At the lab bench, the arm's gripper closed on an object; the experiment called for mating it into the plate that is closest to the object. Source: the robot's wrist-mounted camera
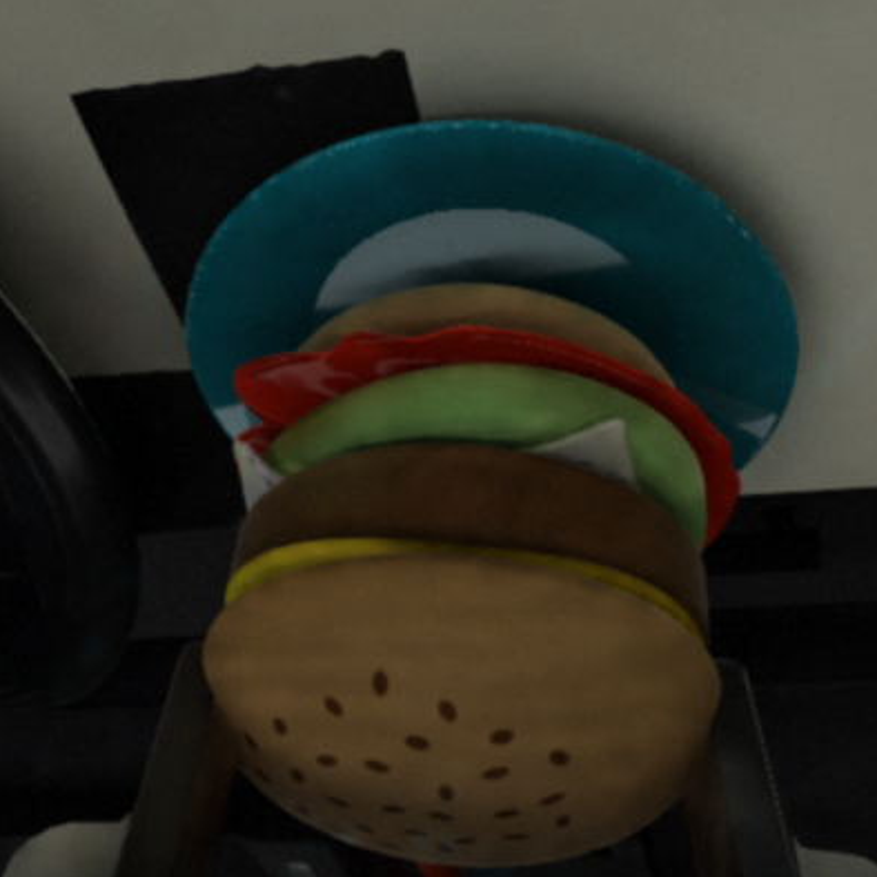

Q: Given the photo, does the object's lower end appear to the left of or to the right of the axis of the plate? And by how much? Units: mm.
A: 1 mm left
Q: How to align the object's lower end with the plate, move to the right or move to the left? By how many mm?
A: 1 mm right
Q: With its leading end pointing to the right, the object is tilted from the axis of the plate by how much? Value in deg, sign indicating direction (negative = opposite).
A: -0.7
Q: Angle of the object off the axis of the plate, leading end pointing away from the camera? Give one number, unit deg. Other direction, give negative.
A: -4.8
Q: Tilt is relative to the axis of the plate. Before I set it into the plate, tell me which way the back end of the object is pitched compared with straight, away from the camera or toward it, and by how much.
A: Away from the camera by 4.8°
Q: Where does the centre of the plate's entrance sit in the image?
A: (486, 376)
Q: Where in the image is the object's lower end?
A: (479, 401)
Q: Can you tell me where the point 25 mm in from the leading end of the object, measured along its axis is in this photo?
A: (469, 535)
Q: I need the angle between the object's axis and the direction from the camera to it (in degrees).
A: 53.6
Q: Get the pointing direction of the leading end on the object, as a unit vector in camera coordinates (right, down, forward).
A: [0.08, -0.80, 0.60]
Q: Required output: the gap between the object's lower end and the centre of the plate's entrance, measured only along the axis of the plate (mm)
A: 5
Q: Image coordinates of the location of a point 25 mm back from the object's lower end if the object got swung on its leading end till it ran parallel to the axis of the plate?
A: (468, 527)
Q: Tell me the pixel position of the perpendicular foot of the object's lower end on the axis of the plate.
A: (484, 398)
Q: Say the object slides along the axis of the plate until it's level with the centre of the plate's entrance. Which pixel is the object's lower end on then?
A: (480, 380)
